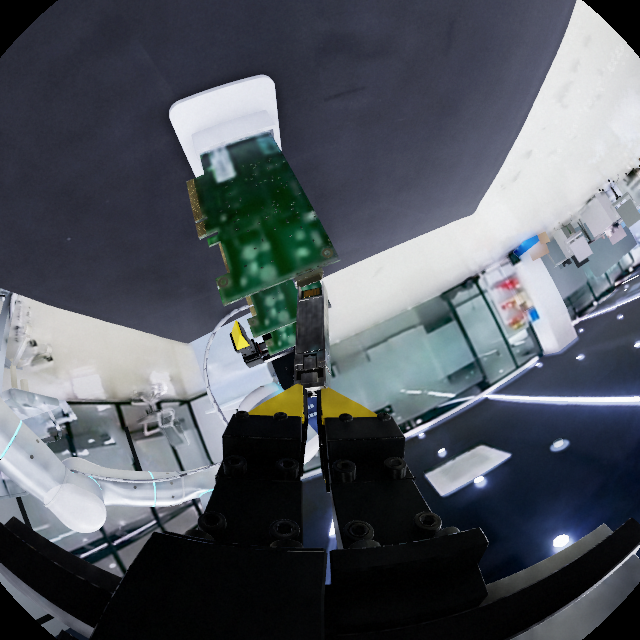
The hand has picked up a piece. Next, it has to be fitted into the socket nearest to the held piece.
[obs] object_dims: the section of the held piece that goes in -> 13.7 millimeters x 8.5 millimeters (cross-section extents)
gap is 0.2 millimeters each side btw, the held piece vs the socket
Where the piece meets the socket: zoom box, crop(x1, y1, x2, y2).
crop(260, 230, 400, 370)
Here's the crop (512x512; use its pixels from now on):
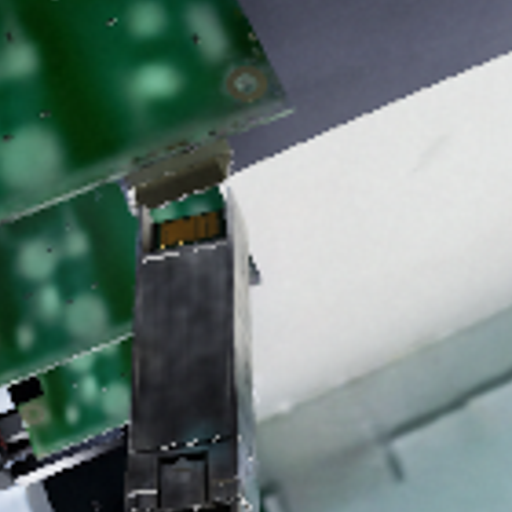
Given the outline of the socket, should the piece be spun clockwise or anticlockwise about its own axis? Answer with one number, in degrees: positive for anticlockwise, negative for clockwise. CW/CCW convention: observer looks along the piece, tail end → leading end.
-12.2
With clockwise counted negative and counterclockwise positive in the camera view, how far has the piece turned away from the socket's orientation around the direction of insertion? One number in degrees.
+12.2°
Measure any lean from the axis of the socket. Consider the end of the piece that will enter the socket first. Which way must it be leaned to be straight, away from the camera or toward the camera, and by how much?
Toward the camera, 24.1°
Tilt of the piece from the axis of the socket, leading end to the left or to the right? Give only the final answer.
Right
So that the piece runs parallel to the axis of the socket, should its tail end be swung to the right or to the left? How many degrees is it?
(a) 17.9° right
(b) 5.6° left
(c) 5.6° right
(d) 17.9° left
a
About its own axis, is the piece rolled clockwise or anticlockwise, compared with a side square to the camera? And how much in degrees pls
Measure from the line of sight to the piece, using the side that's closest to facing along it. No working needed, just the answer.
16.9° anticlockwise
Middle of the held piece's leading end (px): [193, 211]
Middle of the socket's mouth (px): [181, 183]
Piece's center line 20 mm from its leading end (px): [192, 326]
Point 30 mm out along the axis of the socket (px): [267, 374]
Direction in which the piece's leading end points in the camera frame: [-0.01, -0.81, 0.58]
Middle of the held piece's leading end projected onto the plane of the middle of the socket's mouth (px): [181, 185]
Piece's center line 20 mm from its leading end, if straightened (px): [250, 337]
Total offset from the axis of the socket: 0.5 mm
